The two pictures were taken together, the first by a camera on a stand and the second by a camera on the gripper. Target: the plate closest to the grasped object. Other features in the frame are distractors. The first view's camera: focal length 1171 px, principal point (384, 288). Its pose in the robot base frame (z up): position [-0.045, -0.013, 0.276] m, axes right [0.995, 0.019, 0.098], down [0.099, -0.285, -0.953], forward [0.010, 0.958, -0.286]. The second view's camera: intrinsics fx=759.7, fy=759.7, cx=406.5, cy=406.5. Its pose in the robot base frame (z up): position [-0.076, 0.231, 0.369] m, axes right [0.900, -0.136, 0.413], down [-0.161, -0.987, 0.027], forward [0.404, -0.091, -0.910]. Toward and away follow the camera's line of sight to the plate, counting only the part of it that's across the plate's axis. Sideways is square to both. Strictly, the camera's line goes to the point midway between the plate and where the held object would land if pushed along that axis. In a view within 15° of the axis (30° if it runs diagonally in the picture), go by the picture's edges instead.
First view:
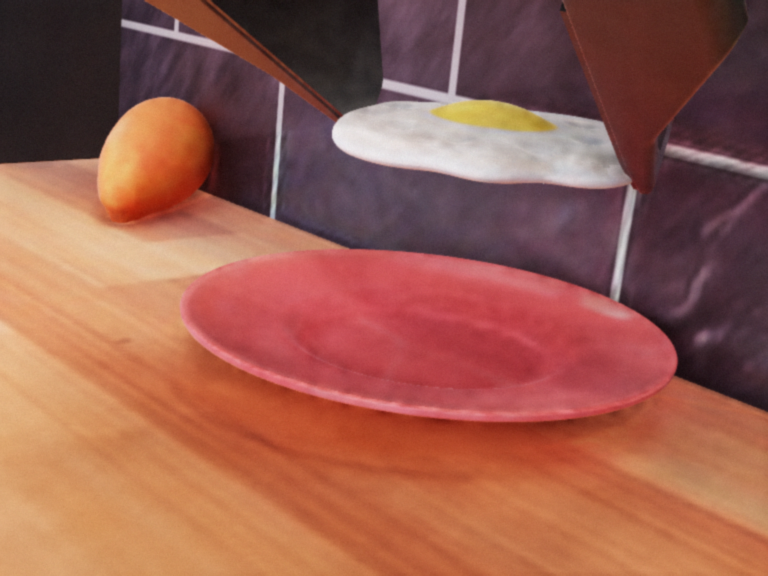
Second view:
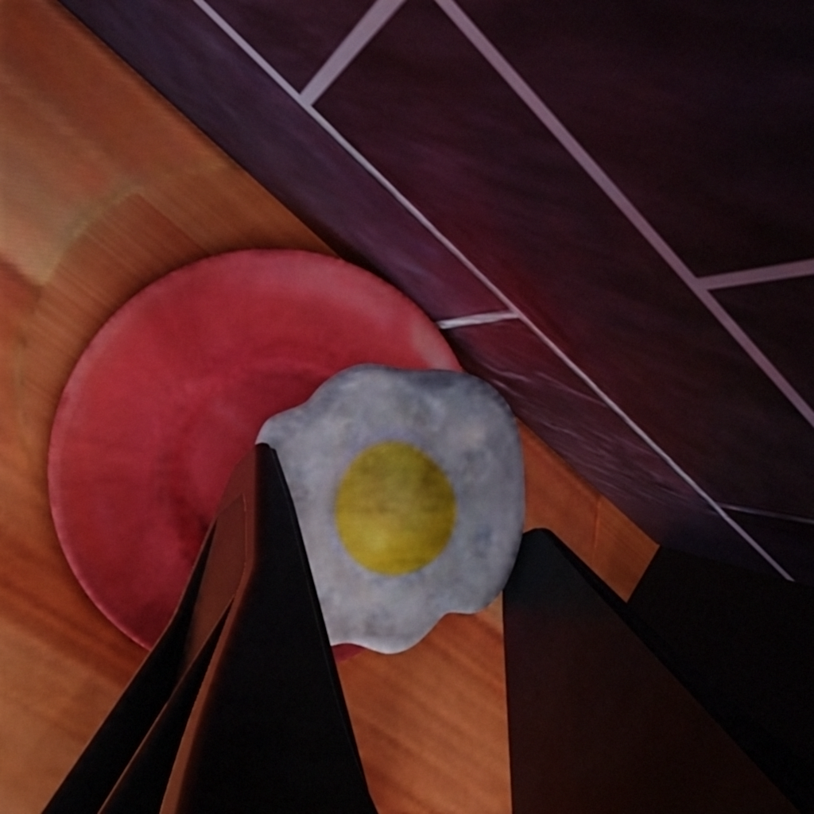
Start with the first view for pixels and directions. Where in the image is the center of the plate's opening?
(431, 319)

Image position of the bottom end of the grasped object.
(490, 155)

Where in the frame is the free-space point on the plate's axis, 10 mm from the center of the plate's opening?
(437, 270)

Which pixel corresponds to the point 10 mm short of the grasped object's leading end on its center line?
(497, 101)

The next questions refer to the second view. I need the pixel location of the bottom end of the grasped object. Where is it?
(384, 504)

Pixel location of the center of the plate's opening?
(293, 468)

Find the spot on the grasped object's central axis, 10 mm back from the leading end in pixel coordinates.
(407, 513)

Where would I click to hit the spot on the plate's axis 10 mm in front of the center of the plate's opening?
(307, 473)

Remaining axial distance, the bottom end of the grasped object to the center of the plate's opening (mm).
34.1 mm

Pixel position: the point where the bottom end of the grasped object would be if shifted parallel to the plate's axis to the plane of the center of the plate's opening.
(326, 482)

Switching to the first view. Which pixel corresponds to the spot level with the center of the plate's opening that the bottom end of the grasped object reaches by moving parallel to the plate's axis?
(468, 330)

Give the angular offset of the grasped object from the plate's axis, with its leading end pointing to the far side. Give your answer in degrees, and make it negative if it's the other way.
1

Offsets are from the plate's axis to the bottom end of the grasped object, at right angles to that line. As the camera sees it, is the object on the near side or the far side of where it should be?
the near side

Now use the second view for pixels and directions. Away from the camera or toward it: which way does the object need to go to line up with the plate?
toward

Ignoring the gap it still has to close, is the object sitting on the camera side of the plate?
No
